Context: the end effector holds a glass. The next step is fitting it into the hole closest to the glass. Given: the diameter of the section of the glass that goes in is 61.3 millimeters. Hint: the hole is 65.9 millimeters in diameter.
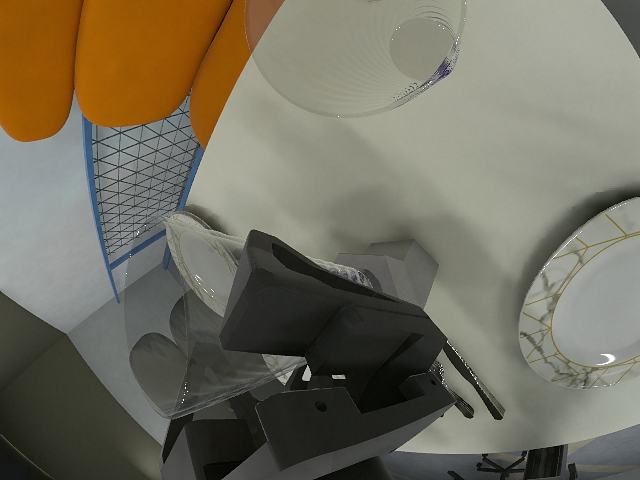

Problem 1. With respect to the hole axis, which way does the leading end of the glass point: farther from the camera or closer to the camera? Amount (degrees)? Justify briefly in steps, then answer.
If it were straight, the glass would be seen about 41° from end-on
It's seen about 32° from end-on
Its back end leans 41 - 32 = 9° closer to the camera, so its leading end points farther from the camera
Final answer: farther, 9°
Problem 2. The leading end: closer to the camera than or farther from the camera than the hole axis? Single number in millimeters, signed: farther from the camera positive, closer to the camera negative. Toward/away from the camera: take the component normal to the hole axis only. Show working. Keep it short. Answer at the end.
Leading end at (343, 303), hole at (351, 304)
Gap along the axis ≈ 19.1 mm
Pushed straight in, it lands at (358, 304)
Its miss has a component of 7.3 px closer to the camera
Scale that way ≈ 0.92 px/mm
Offset = 7.3 / 0.92 = 7.9 mm
Final answer: -7.9
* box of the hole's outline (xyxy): [324, 267, 383, 343]
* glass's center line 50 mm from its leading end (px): (302, 308)
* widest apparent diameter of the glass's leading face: 72 px
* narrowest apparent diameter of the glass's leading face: 62 px
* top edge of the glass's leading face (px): (345, 266)
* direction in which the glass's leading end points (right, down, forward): [0.60, 0.12, 0.79]
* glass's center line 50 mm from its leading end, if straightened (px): (293, 297)
